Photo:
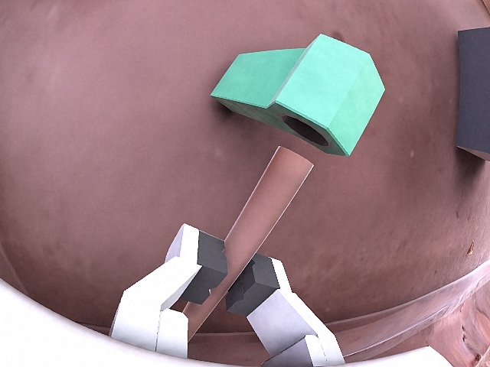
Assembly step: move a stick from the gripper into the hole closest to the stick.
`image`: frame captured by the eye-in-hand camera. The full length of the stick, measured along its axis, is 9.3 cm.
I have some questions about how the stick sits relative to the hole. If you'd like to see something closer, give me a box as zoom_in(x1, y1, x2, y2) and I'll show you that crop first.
zoom_in(200, 70, 400, 270)
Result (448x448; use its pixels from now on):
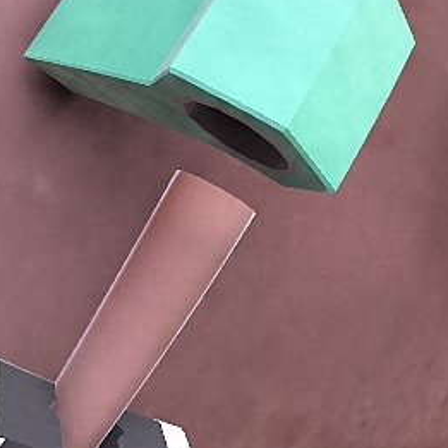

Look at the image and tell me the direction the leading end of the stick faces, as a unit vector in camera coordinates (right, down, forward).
[0.48, -0.87, -0.11]

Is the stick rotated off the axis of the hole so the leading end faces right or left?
left

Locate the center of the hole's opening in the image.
(235, 136)

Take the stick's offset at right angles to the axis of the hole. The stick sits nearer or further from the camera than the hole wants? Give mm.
Nearer, 3.0 mm.

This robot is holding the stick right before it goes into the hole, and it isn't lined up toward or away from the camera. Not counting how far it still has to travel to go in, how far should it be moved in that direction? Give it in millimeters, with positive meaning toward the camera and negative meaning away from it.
-3.0 mm

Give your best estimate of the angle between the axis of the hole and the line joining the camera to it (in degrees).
77

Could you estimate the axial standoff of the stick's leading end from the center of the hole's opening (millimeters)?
8.5

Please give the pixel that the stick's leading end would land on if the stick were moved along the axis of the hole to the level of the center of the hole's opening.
(248, 139)

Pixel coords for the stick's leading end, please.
(216, 191)

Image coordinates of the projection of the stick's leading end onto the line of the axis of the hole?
(203, 186)
